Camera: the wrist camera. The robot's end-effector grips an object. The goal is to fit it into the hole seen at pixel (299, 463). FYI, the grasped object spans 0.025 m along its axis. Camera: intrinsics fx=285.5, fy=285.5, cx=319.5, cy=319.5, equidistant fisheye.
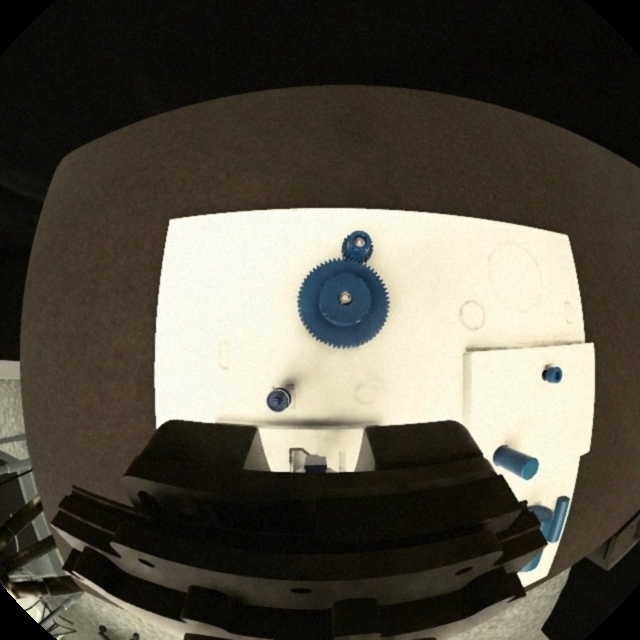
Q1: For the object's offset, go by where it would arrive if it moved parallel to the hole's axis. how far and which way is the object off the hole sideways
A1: 10.7 mm right
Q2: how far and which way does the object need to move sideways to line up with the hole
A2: 10.7 mm left
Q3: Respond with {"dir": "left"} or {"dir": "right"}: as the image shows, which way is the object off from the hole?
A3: {"dir": "right"}
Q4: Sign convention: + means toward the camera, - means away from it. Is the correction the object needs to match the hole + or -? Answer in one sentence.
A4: The correction is -.
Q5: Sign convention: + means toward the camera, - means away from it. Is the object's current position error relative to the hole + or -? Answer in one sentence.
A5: The error is +.
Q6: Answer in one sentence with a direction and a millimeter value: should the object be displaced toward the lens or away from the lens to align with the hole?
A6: It should be displaced 5.2 mm away from the lens.
